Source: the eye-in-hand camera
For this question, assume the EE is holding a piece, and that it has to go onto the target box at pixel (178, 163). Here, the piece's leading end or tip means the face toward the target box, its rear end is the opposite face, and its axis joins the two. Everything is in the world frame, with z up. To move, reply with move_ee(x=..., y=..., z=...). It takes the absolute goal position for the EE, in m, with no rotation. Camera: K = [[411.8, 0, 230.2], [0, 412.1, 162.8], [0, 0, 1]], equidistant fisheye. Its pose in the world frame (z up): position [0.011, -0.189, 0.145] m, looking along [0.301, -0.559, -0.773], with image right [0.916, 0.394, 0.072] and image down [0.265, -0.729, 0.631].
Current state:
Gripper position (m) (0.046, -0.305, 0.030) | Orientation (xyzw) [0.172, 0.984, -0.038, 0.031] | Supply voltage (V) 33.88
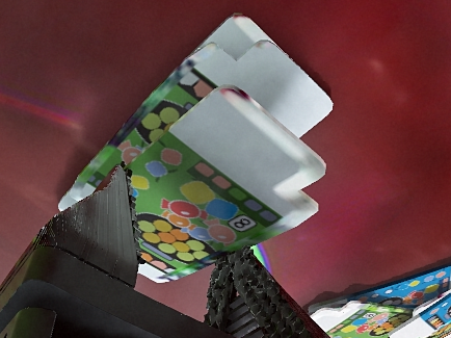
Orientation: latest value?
[0.172, 0.984, -0.038, 0.031]

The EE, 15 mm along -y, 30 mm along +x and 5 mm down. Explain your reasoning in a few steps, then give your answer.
Now at (0.046, -0.305, 0.030)
Move by (0.030, -0.015, -0.005)
x: 0.046 + 0.030 = 0.076
y: -0.305 - 0.015 = -0.320
z: 0.030 - 0.005 = 0.025
Answer: move_ee(x=0.076, y=-0.320, z=0.025)
